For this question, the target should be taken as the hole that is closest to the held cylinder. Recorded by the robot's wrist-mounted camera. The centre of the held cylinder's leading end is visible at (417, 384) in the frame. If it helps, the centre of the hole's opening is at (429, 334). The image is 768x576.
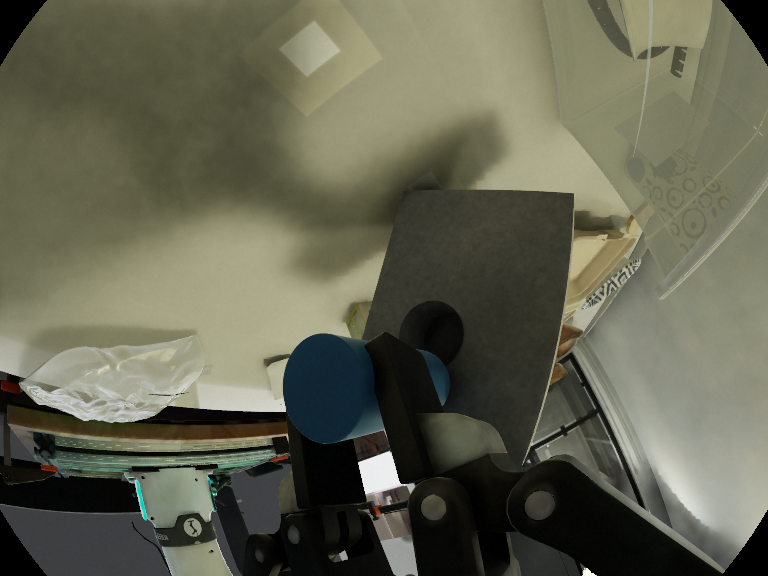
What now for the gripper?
Move the held cylinder 21 mm toward the top of the picture and 1 mm nearer to the camera. Then slide it straight in.
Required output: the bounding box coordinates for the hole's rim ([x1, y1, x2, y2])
[398, 300, 463, 370]
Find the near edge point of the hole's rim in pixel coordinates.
(463, 338)
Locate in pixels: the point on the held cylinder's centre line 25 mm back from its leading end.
(386, 386)
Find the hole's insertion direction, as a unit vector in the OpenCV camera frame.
[0.53, 0.27, 0.80]
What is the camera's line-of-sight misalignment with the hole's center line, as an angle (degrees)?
25°
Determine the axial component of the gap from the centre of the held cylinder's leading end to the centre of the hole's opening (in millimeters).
2 mm
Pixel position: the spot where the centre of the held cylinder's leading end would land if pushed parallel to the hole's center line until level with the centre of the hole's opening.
(419, 384)
